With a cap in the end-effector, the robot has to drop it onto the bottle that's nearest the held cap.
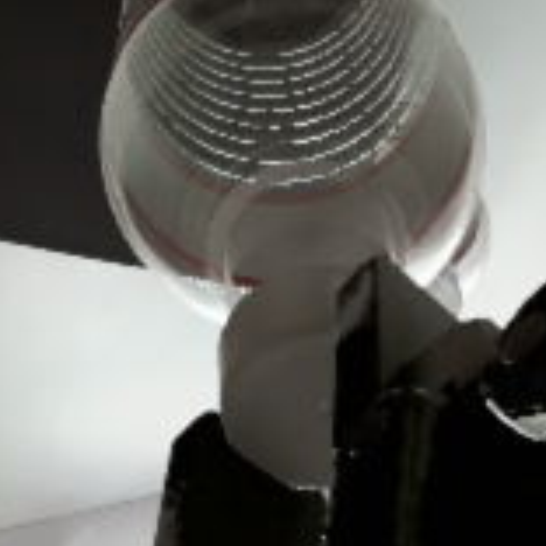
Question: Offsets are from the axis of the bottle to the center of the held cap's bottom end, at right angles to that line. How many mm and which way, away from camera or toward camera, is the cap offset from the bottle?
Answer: 7.1 mm away from the camera.
